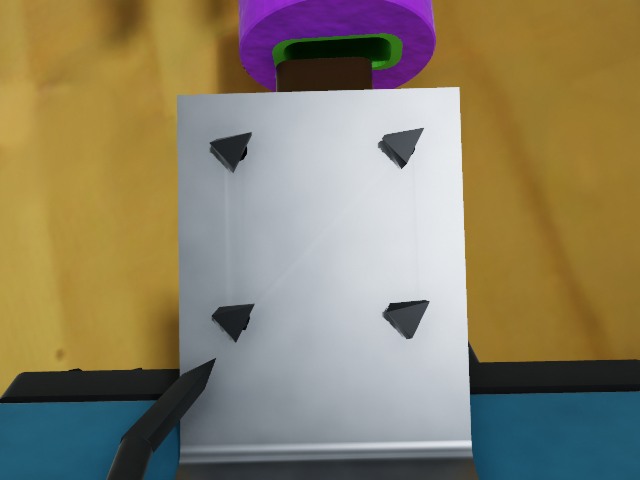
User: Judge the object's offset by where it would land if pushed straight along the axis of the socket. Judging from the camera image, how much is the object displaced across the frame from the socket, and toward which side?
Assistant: 3.6 mm toward the left
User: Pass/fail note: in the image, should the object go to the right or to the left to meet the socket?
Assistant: To the right
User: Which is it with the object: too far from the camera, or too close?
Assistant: Too far from the camera, 1.1 mm.
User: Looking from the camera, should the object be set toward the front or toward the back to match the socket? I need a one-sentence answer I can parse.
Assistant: It should be set toward the front.
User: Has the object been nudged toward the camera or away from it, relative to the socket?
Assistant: Away from it
